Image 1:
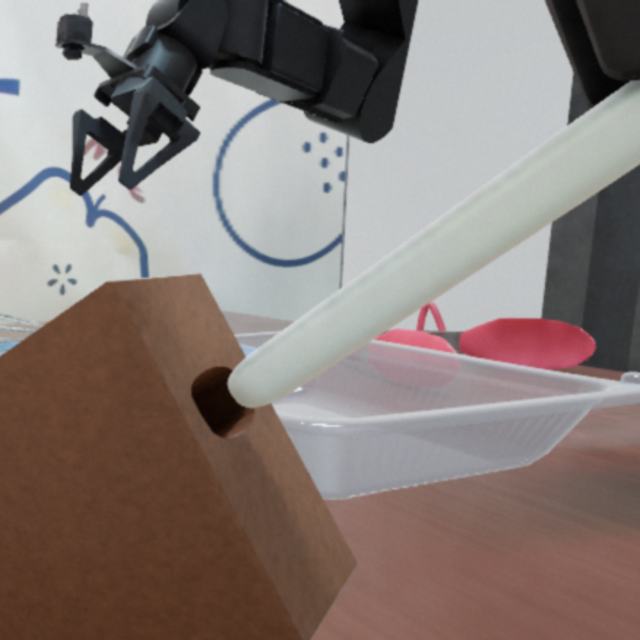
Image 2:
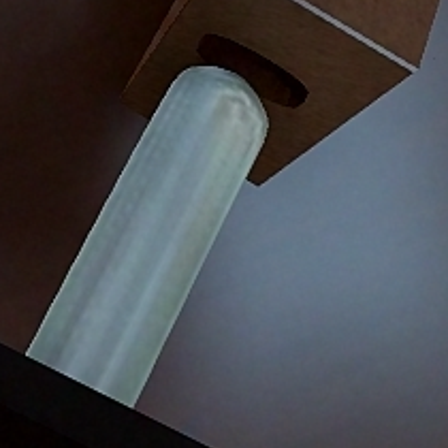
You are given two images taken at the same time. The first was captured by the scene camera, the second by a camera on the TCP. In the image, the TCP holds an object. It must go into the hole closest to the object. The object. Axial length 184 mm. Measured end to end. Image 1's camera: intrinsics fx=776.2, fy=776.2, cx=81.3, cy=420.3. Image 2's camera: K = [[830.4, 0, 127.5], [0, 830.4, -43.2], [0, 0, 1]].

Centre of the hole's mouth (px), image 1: [225, 401]
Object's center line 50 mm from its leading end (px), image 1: [563, 168]
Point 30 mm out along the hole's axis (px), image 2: [180, 224]
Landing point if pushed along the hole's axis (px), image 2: [241, 66]
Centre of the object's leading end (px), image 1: [238, 395]
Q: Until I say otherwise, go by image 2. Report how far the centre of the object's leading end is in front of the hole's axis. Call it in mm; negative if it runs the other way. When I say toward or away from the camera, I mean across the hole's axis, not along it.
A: 0.1
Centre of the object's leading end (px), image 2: [234, 80]
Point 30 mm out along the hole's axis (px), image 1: [406, 305]
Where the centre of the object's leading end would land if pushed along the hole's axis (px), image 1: [221, 404]
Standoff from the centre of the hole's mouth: 3.1 mm
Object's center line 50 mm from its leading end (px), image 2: [92, 349]
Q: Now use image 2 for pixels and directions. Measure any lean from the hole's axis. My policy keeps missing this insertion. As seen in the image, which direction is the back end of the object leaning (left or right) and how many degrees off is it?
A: Left, 1.8 degrees
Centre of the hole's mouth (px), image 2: [251, 71]
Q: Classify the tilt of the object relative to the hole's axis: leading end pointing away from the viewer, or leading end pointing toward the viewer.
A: Away
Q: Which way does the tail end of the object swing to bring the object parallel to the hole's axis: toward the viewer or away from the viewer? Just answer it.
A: Away
